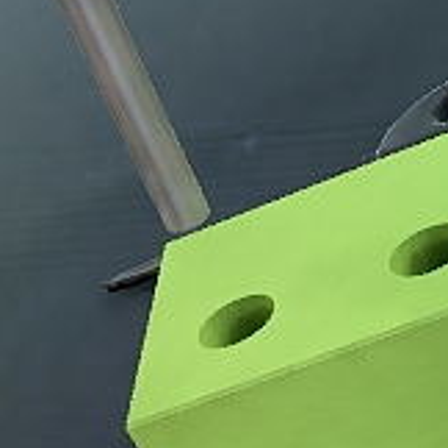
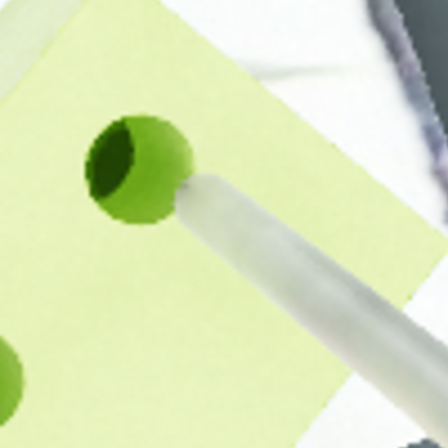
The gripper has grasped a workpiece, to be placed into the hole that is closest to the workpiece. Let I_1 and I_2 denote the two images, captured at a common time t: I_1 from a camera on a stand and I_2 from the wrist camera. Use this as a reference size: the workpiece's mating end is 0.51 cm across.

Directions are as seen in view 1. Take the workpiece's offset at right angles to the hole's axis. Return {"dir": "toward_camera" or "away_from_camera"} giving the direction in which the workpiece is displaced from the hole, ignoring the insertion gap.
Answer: {"dir": "away_from_camera"}
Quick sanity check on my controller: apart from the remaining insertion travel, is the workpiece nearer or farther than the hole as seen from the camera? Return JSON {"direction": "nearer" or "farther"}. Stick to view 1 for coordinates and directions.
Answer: {"direction": "farther"}
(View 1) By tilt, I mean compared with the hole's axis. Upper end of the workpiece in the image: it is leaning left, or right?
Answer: right
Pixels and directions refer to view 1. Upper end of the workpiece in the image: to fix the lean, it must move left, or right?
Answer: left
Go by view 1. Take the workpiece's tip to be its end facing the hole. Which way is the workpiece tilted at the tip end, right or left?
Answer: Left
